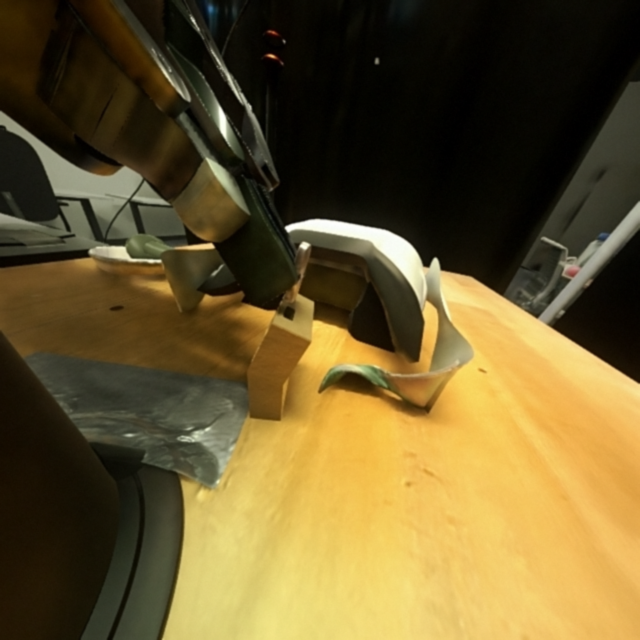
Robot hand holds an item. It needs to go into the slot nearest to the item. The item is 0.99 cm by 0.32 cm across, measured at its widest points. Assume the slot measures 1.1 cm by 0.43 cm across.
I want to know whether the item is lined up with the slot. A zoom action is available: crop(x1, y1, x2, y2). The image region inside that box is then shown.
crop(230, 210, 360, 340)
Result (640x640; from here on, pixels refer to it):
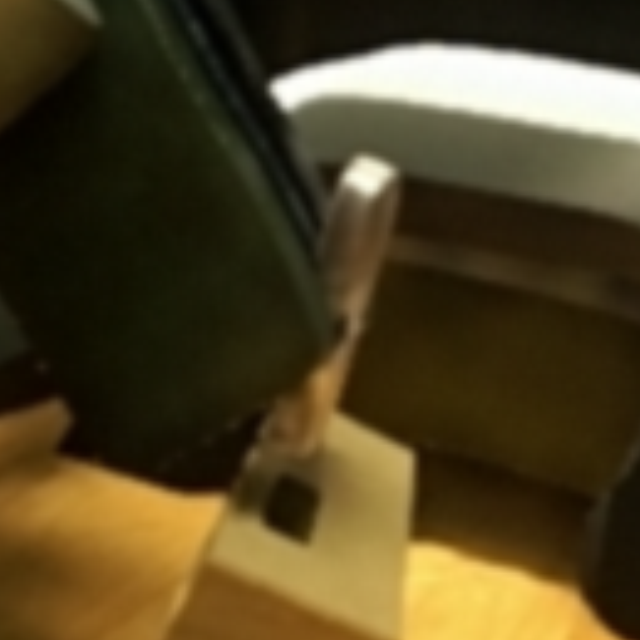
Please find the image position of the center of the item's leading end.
(294, 447)
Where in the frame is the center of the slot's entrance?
(293, 507)
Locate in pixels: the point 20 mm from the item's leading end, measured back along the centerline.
(362, 217)
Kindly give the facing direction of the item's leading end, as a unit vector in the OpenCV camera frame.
[-0.33, 0.85, 0.41]
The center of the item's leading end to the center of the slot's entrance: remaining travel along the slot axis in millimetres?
4 mm
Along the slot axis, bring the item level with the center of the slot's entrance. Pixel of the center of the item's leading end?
(276, 480)
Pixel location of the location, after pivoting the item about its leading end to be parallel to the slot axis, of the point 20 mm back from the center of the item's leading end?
(406, 238)
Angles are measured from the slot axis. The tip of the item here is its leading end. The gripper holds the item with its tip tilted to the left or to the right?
The tip is tilted to the right.
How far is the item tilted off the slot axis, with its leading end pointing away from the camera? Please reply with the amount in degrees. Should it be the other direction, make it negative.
-1
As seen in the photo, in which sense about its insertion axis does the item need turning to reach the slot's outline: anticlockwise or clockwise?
anticlockwise
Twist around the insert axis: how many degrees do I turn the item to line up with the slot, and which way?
10°, counterclockwise
